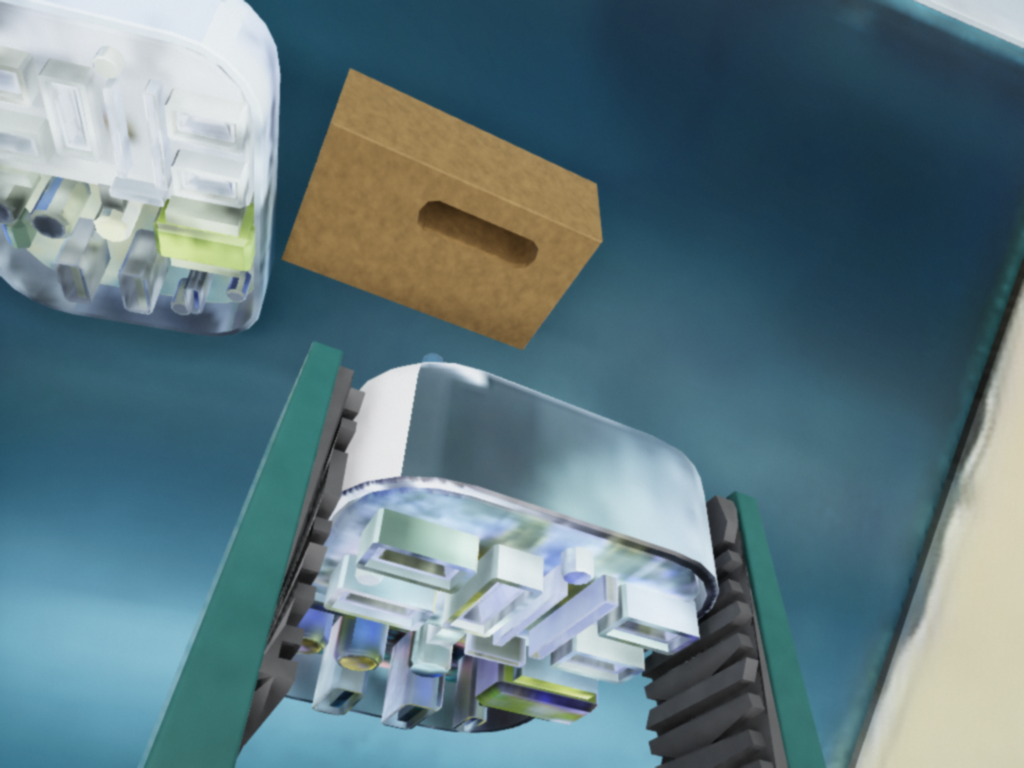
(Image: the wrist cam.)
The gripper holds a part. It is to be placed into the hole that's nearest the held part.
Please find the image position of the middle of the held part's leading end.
x=474, y=372

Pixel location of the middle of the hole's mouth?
x=478, y=235

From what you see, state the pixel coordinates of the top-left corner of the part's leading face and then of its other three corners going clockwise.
x=430, y=347, x=526, y=384, x=517, y=396, x=421, y=360

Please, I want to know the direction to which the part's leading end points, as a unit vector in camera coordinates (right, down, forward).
[0.04, -0.74, 0.67]

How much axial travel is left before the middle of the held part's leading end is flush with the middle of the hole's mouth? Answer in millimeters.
22.0 mm

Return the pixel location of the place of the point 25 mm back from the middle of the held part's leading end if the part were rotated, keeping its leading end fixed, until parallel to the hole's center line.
x=468, y=467

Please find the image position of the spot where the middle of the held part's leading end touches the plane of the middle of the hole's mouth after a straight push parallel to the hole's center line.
x=479, y=303

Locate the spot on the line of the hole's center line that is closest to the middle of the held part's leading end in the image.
x=473, y=304

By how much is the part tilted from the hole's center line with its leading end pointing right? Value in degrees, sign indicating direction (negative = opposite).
1

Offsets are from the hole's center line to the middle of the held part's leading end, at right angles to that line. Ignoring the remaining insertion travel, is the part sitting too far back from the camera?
Yes.

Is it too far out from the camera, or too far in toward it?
Too far out from the camera, 19.2 mm.

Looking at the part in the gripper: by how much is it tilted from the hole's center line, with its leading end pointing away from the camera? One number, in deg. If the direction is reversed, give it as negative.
-1

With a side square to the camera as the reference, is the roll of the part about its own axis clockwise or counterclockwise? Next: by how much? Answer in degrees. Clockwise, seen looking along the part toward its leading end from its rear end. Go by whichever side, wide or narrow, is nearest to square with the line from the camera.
22° clockwise

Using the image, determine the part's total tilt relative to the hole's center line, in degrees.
1
